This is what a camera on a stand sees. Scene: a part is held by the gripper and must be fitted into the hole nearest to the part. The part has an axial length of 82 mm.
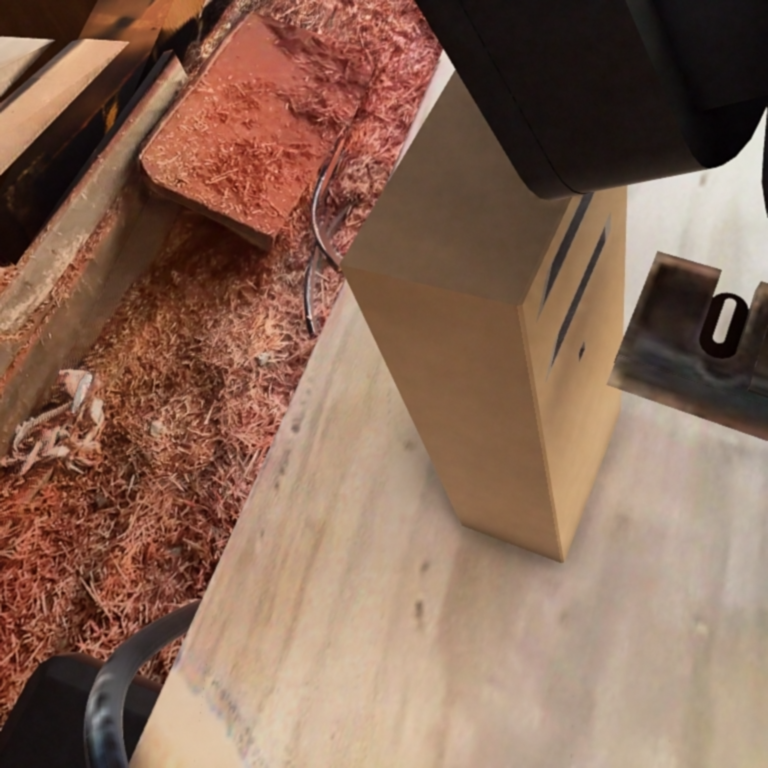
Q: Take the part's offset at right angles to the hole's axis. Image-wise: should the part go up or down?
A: Up
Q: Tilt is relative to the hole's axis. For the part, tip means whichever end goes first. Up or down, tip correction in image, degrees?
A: Down 6°
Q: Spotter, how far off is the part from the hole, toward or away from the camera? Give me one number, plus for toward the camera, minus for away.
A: -2.6 mm
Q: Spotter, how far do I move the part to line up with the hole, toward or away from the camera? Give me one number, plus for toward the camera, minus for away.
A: +2.6 mm
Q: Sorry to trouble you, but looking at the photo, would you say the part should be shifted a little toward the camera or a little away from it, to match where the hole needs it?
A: toward
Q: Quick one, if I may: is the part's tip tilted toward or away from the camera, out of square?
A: Toward
